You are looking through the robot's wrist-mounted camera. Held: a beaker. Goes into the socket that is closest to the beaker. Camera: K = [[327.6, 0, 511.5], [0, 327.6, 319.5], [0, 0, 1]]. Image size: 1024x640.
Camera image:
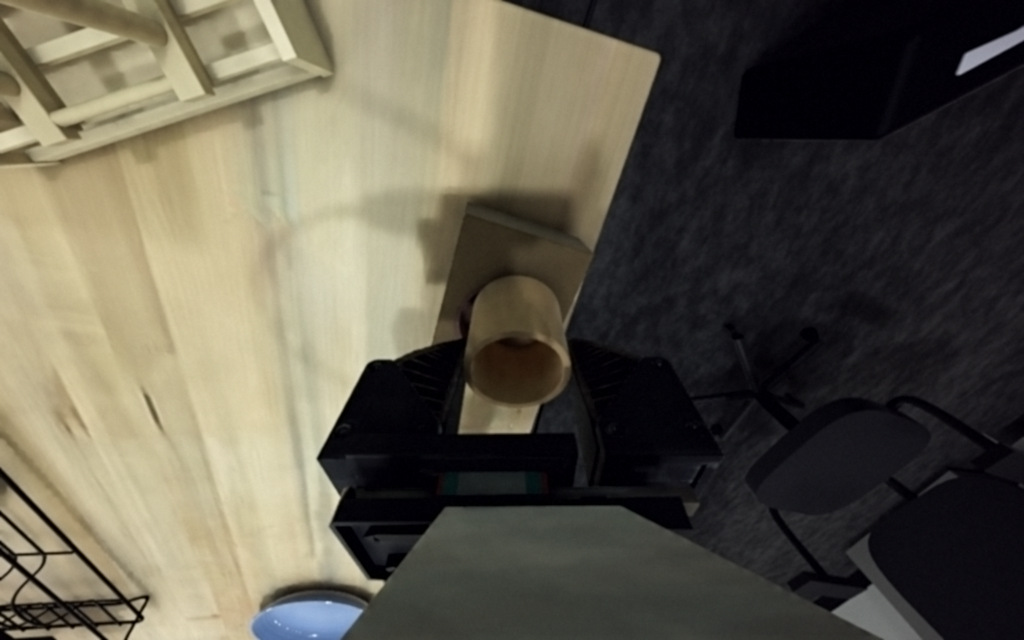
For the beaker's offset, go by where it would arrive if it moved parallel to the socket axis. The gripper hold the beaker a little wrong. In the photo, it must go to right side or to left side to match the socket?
Left side
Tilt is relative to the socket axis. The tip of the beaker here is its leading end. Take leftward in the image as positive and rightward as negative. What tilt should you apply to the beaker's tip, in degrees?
5.6°
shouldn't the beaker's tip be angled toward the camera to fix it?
no
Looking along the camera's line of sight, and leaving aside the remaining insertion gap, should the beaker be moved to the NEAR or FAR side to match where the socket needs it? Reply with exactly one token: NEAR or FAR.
FAR
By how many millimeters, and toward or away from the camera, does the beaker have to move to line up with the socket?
10 mm away from the camera.
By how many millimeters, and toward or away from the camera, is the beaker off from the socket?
10 mm toward the camera.
